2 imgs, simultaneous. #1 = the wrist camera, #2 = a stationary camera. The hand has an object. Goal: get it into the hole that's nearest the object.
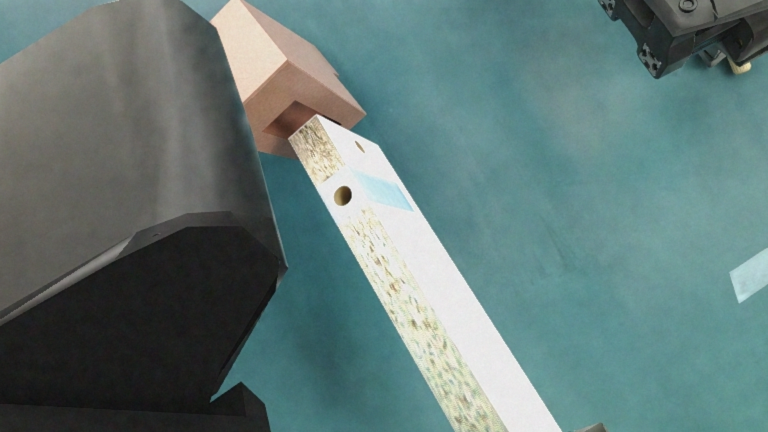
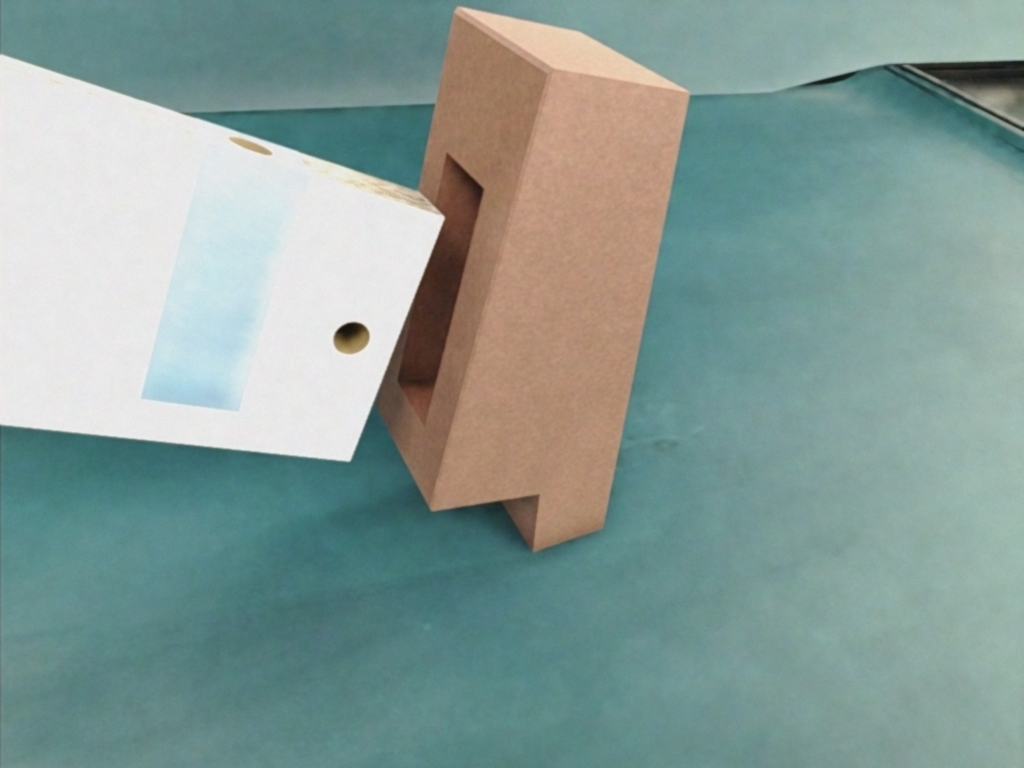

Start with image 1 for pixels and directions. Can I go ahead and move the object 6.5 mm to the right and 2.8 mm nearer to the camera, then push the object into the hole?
Not yet. That move goes the wrong way. Tilt the object's back end 7° to the right and 11° further from the camera, pivoting on its leading end. Turn it 6° clockwise, as seen from its back end. Move the object 6.5 mm to the left and 2.8 mm nearer to the camera. Then slide it straight in.
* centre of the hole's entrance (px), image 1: (306, 127)
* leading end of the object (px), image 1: (337, 142)
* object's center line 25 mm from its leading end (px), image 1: (364, 187)
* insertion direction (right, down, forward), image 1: [-0.62, -0.77, 0.13]
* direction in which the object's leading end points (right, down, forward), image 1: [-0.50, -0.81, 0.31]
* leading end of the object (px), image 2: (383, 329)
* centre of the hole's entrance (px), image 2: (435, 297)
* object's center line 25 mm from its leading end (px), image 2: (259, 303)
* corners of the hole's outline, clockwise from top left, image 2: (446, 151), (484, 188), (424, 427), (397, 380)
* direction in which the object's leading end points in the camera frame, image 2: [0.82, 0.15, 0.55]
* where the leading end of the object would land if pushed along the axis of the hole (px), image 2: (441, 327)
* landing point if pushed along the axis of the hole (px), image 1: (319, 120)

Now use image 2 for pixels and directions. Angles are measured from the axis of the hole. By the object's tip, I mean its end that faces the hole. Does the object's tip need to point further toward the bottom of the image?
No

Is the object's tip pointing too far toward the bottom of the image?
Yes

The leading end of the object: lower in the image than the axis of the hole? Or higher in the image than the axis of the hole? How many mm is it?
6.5 mm lower

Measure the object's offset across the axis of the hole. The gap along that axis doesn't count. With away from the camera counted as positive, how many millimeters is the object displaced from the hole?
-2.9 mm

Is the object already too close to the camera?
Yes
